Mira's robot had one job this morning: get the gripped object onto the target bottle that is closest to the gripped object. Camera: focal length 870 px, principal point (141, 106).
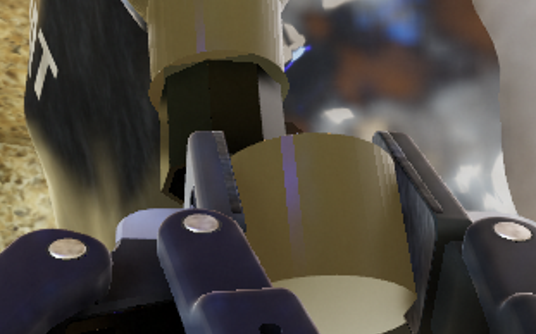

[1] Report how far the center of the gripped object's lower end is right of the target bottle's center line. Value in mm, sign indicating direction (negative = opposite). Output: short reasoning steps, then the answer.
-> Leading end at (303, 177), target bottle at (225, 184)
Gap along the axis ≈ 8.5 mm
Pushed straight on, it lands at (298, 136)
Its miss has a component of 77.4 px right
Scale that way ≈ 5.17 px/mm
Offset = 77.4 / 5.17 = 15.0 mm
So: 15.0
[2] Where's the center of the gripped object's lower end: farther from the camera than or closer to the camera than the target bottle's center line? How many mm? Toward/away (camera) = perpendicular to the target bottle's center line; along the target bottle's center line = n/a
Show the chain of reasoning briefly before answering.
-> Leading end at (303, 177), target bottle at (225, 184)
Gap along the axis ≈ 8.5 mm
Pushed straight on, it lands at (298, 136)
Its miss has a component of 41.3 px closer to the camera
Scale that way ≈ 2.49 px/mm
Offset = 41.3 / 2.49 = 16.6 mm
So: Closer, 16.6 mm
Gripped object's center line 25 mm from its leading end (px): (318, 310)
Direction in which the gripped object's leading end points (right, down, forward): [0.01, -0.83, 0.55]
